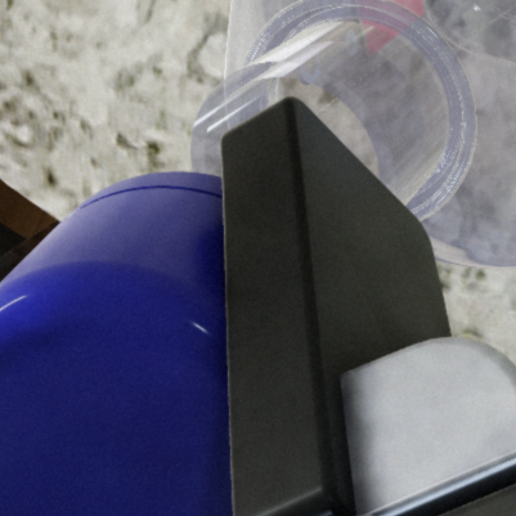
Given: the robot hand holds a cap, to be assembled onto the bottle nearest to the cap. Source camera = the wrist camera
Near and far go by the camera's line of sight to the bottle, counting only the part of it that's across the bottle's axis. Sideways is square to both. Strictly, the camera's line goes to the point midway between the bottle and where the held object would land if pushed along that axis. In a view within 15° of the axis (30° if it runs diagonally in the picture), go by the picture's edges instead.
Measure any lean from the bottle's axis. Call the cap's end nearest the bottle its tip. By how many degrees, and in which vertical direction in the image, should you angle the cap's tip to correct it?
6.6° down
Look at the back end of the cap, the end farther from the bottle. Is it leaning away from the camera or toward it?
Toward it
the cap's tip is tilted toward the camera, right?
no
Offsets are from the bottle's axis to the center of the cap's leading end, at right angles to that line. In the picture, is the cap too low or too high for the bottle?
It's too low in the picture.
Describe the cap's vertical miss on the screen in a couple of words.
Too far down
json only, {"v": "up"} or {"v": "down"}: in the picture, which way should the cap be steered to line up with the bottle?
{"v": "up"}
